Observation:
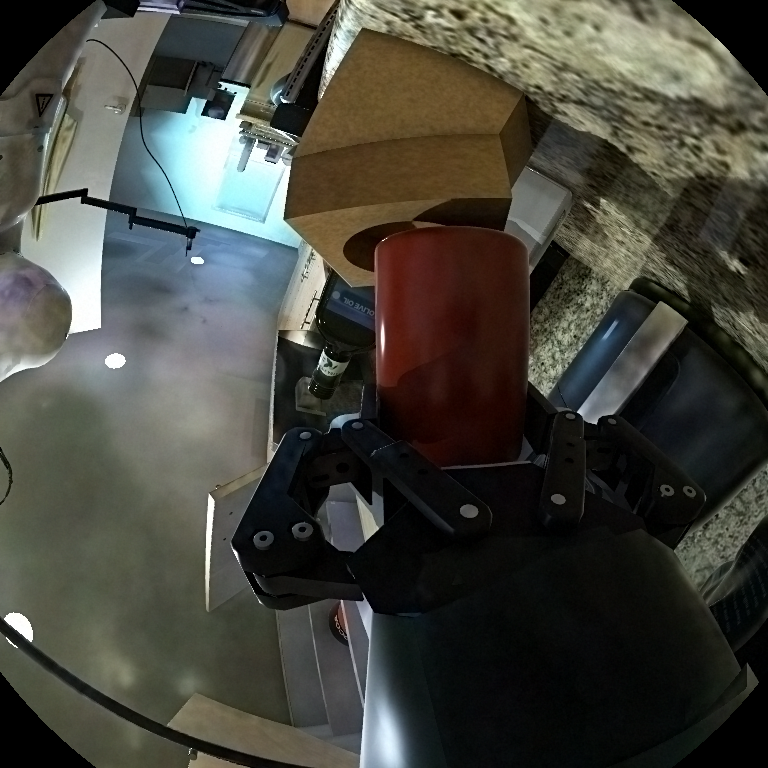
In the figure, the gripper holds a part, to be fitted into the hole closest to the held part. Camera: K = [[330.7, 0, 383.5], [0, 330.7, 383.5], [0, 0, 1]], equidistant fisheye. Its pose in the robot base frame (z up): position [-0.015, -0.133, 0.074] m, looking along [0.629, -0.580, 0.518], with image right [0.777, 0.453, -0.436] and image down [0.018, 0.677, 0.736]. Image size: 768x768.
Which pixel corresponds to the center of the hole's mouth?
(409, 253)
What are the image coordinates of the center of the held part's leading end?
(451, 243)
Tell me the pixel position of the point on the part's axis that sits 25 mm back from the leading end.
(452, 295)
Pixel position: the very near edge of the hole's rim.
(403, 221)
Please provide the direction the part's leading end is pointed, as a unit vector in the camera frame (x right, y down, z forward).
[-0.02, -0.98, -0.19]
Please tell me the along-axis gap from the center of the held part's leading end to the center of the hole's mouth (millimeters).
7.5
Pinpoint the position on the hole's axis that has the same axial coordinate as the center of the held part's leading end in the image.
(409, 265)
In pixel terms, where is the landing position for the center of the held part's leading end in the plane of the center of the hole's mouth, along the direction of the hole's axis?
(450, 230)
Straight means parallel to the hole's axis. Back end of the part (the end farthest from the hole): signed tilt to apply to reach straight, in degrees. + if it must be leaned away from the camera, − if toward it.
-13°
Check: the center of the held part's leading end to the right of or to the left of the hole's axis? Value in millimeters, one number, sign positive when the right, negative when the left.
21.4
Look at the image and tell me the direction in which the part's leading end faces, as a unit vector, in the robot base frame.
[-0.15, -0.56, -0.81]
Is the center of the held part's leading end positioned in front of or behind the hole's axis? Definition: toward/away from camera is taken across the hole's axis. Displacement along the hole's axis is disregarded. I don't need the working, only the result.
In front
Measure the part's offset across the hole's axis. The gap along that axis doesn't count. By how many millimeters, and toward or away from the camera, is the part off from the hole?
26.4 mm toward the camera.
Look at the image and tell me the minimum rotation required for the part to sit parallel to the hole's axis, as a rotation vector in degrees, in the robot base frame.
[-9, -6, 6]
